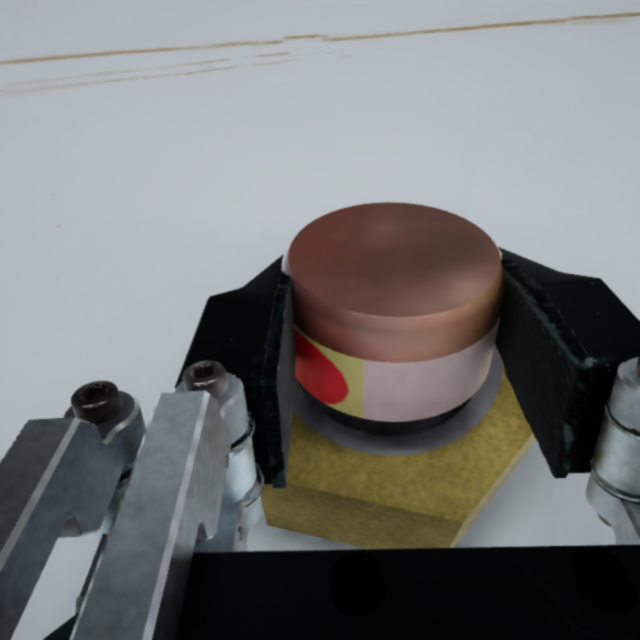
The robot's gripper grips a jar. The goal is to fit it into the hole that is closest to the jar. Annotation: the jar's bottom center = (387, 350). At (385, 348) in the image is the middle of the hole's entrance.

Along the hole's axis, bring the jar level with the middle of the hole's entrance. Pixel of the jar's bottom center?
(384, 368)
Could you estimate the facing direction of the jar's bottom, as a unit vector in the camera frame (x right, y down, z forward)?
[0.03, 0.78, 0.63]
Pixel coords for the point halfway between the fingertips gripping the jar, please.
(383, 259)
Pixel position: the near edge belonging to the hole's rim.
(374, 434)
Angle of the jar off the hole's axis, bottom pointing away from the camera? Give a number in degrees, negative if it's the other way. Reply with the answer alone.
-12
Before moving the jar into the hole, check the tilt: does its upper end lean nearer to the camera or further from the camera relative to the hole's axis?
further
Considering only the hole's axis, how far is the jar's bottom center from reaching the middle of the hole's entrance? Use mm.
7.5 mm
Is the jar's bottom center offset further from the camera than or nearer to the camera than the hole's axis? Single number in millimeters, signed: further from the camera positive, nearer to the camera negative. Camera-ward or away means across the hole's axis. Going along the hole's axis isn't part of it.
-5.6
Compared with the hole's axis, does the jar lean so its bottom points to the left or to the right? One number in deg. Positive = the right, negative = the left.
3
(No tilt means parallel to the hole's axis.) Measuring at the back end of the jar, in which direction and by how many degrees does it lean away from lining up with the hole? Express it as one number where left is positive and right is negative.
+3°
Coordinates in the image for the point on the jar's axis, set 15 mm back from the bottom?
(390, 298)
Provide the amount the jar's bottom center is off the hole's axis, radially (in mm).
5.7
